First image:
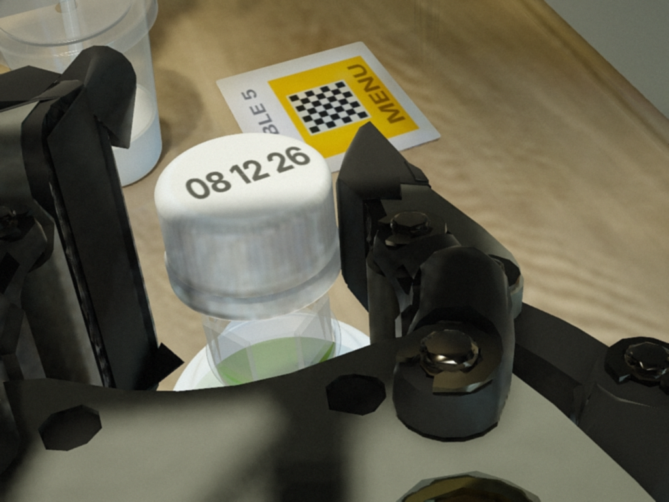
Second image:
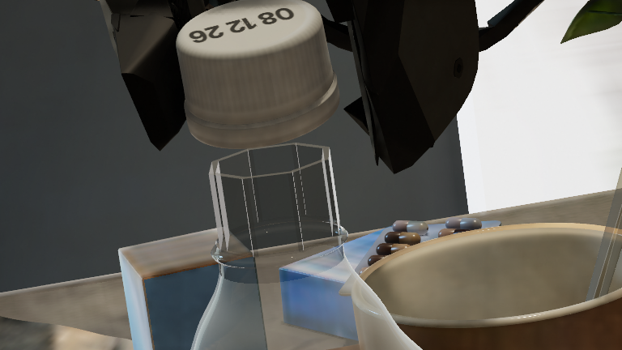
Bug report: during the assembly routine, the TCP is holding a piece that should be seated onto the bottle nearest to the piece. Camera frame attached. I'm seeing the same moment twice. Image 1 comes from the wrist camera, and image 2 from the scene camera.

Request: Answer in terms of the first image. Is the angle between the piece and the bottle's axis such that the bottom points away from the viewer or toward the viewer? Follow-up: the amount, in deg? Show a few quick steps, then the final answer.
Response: Bottom at x=256, y=267
20 mm back along its center line: x=242, y=178
If it were straight, that would be at x=242, y=193
The difference has a component of 16.6 px away from the viewer
At about 4.22 px/mm, that's 16.6 / 4.22 = 3.9 mm
Its tail end leans asin(3.9 / 20) = 11° that way, so its bottom points toward the viewer
Answer: Toward, 11°
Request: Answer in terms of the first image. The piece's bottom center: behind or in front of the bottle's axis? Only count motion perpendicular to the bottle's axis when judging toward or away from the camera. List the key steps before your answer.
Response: The first image: bottom at x=256, y=267, bottle at x=262, y=289
The second image: bottom at x=264, y=116, bottle at x=269, y=160
Let g be the gap along the axis, d the offset away from the first image's camera, and s the offset to the right in the first image
s ≈ -0.2 mm
In the first image it looks 4.2 mm out along the axis: 0.61 g + 0.8 d = 4.2
In the second image it looks 9.2 mm out along the axis: 0.97 g - 0.24 d + 0.02 s = 9.2
Solving: g = 9.1 mm, d = -1.7 mm
Answer: In front
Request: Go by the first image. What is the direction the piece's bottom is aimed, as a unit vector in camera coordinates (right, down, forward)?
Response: [0.06, 0.77, 0.63]
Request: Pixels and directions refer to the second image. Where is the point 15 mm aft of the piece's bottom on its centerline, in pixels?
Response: x=252, y=50
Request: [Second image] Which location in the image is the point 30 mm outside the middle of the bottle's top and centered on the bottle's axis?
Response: x=249, y=19
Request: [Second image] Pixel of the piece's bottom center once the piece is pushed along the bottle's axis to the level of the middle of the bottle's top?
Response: x=270, y=158
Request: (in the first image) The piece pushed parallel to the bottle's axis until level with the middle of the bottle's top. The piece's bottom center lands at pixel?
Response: x=262, y=296
